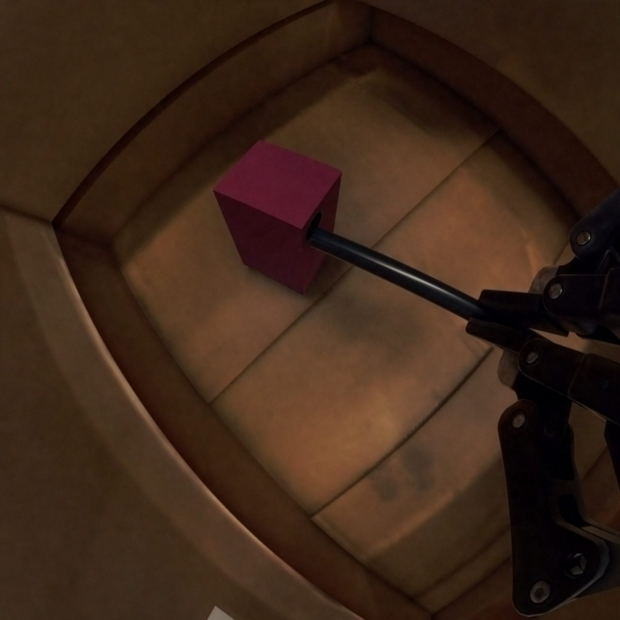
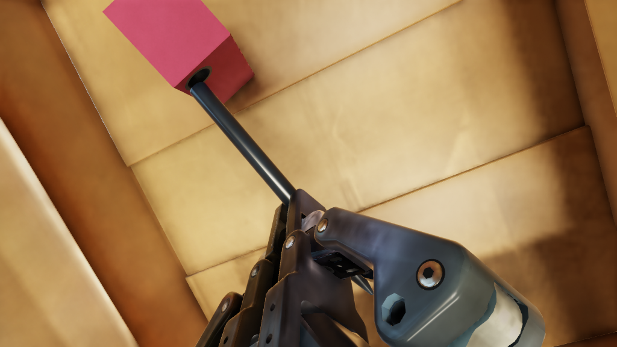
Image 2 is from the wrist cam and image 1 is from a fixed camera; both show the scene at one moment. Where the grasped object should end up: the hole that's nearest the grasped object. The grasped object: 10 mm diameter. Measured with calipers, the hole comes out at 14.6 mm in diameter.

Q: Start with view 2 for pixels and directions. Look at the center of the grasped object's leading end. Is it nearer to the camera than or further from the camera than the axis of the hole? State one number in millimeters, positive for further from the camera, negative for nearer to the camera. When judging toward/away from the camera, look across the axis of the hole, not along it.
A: +1.8
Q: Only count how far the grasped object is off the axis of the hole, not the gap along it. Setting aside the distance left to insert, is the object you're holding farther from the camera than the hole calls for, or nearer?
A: Farther
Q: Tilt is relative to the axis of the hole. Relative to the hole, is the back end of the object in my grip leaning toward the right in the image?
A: No
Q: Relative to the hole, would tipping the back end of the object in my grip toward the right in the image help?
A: Yes
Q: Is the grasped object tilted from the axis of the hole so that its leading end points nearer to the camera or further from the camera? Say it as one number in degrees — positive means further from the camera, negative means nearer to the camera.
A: +9
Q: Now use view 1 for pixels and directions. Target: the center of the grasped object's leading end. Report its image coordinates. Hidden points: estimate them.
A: (314, 236)
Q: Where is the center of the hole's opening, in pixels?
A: (314, 226)
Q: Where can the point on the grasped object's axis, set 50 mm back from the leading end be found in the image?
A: (415, 281)
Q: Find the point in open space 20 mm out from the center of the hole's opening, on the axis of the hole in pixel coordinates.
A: (352, 244)
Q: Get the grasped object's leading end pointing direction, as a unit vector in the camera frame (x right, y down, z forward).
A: [-0.85, -0.44, 0.29]
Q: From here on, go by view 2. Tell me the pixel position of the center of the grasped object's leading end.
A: (197, 88)
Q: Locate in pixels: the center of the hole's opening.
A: (199, 78)
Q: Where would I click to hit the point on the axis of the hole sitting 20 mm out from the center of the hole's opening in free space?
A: (224, 106)
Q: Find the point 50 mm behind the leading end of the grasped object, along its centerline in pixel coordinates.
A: (256, 157)
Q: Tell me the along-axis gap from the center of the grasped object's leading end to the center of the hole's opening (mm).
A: 2.7 mm
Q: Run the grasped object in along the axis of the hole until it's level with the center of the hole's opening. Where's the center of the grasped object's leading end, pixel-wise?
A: (194, 84)
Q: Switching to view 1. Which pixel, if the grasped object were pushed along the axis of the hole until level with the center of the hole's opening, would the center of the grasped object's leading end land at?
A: (309, 234)
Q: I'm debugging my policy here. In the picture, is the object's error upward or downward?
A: Downward
